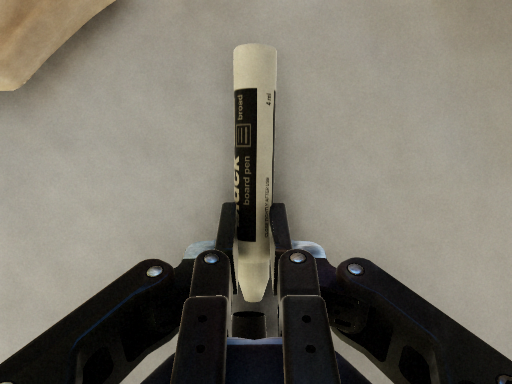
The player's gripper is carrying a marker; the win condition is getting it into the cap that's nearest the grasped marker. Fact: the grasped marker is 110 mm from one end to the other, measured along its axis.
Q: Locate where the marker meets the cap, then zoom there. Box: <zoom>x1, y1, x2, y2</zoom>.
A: <zoom>170, 200, 310, 340</zoom>
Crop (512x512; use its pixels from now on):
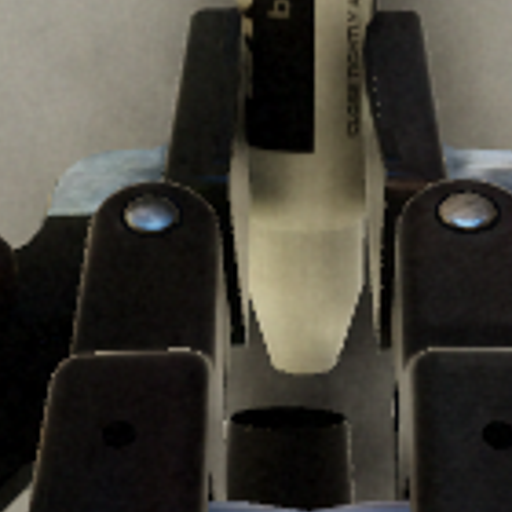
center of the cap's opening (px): (287, 420)
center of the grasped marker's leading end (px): (304, 361)
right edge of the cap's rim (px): (346, 420)
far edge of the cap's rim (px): (288, 409)
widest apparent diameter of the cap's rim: 116 px
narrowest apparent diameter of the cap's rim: 22 px
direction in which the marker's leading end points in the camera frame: [-0.01, 0.99, 0.10]
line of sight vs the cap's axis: 80°
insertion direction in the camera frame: [-0.01, 0.99, -0.14]
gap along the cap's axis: 7 mm
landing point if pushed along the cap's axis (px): (303, 418)
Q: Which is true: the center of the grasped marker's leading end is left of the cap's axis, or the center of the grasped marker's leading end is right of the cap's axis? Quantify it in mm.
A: 2 mm right
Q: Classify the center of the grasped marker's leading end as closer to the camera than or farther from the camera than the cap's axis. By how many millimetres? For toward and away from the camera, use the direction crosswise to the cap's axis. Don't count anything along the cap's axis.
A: Unclear from this view: probably between 4 mm closer and 6 mm farther. A closer look or another angle would help.
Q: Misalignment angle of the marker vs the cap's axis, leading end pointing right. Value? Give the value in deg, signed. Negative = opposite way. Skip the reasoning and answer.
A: 0
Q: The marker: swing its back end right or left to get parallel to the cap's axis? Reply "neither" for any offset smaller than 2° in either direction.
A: neither
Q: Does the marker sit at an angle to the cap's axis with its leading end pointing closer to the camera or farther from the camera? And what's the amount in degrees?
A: 14° farther
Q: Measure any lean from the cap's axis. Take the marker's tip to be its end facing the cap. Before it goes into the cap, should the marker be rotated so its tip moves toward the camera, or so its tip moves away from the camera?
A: It should be rotated so its tip moves toward the camera.
